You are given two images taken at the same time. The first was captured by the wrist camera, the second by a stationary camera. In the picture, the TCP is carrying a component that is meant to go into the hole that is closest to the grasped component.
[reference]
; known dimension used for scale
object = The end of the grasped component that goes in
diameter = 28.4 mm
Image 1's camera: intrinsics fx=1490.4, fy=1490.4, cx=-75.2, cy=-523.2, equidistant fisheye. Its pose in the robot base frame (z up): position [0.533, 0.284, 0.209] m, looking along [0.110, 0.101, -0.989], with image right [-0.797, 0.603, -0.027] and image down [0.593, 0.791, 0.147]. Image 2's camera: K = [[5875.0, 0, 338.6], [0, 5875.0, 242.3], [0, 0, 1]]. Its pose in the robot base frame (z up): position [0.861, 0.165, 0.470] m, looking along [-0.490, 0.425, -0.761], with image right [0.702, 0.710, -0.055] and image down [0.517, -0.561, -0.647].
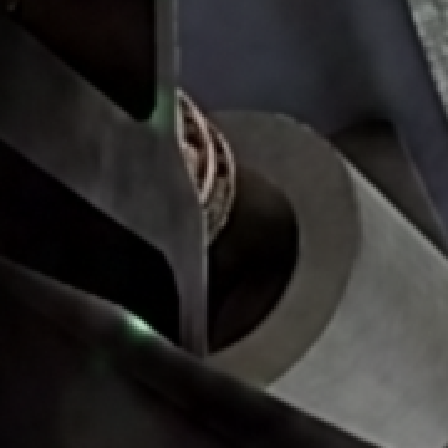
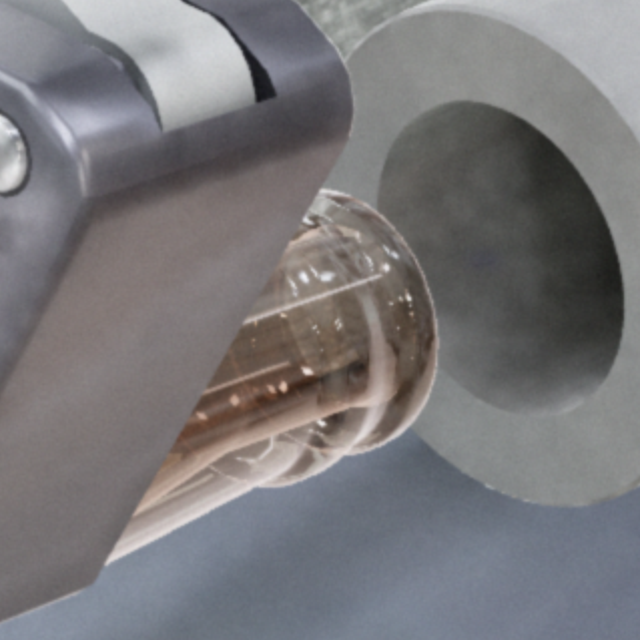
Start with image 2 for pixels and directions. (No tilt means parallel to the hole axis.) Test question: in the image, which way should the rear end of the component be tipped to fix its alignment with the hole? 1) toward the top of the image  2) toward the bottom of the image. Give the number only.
2

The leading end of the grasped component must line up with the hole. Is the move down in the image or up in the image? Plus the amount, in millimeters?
Down, 1.3 mm

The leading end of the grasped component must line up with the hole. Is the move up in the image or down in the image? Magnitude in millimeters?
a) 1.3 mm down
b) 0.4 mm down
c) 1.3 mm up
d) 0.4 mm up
a

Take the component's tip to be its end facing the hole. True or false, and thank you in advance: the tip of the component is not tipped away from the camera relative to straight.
False

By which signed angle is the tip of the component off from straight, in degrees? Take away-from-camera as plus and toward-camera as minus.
+3°

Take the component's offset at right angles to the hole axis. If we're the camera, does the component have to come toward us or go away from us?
toward us
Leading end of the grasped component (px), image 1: (154,197)
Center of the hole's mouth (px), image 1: (198,259)
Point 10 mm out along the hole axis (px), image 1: (166,235)
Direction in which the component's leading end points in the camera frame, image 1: [0.54, 0.67, 0.51]
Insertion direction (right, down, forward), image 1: [0.58, 0.70, 0.42]
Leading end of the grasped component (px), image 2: (349,314)
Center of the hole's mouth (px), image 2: (498,259)
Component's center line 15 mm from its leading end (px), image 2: (240,351)
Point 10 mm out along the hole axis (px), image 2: (429,292)
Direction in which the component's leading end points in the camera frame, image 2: [0.69, -0.22, 0.69]
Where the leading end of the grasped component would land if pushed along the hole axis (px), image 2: (474,256)
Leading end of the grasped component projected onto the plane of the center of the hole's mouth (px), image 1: (211,242)

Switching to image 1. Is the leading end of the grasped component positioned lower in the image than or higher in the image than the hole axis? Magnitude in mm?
Higher, 3.3 mm

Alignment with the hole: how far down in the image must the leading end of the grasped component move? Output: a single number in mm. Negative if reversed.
3.3

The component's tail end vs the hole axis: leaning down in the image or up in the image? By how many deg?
Down, 1°
